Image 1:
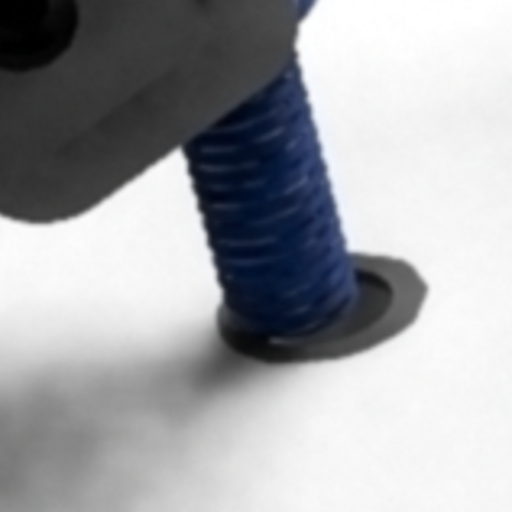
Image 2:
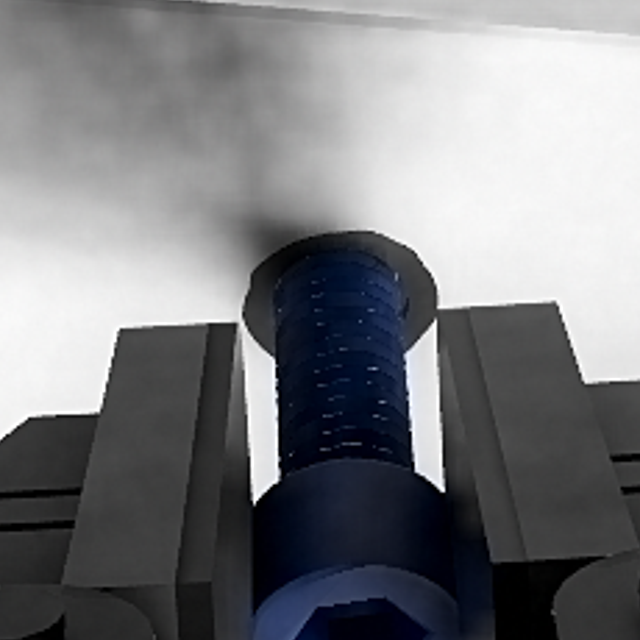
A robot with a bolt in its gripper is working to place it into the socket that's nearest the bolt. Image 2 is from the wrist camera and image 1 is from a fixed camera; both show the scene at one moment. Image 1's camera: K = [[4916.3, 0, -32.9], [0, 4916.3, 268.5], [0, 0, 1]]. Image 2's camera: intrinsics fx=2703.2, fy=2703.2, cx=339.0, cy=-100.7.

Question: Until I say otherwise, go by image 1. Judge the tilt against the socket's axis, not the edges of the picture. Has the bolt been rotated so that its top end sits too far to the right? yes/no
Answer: no

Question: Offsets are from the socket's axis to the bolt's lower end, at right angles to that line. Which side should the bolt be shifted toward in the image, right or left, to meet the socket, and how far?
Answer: Right, 2 mm

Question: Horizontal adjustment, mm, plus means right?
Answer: 2 mm
